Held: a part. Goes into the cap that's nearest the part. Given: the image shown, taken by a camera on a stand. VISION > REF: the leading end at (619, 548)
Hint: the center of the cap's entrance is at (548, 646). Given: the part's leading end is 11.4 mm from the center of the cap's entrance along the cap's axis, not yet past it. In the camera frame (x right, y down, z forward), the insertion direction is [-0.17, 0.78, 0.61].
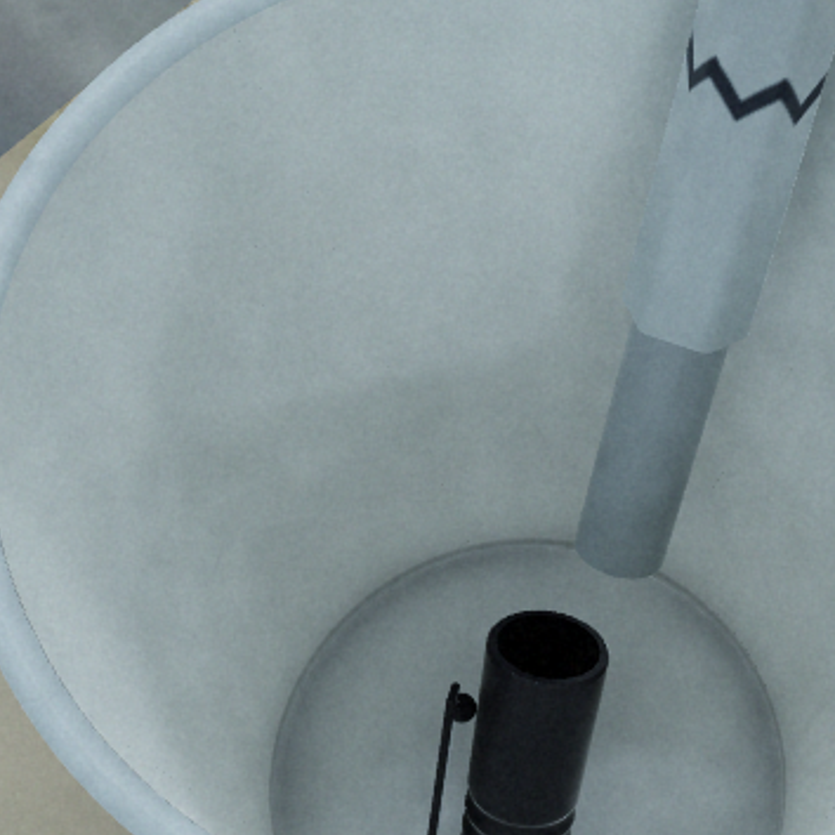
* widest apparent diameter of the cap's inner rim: 104 px
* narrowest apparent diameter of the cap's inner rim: 62 px
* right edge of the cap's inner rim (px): (600, 656)
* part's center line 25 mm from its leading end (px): (680, 332)
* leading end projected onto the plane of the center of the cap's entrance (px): (601, 642)
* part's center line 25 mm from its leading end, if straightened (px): (664, 320)

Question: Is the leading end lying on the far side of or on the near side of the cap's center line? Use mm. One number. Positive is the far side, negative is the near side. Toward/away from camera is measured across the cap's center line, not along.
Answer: 2

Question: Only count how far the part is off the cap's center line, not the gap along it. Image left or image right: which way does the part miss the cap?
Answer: Image right

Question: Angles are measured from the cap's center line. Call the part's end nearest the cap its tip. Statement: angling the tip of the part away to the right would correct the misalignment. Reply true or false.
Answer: true

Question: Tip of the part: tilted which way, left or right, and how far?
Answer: 4° to the left

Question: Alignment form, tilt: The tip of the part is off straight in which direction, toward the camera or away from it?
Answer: The tip is off straight by 3° away from the camera.
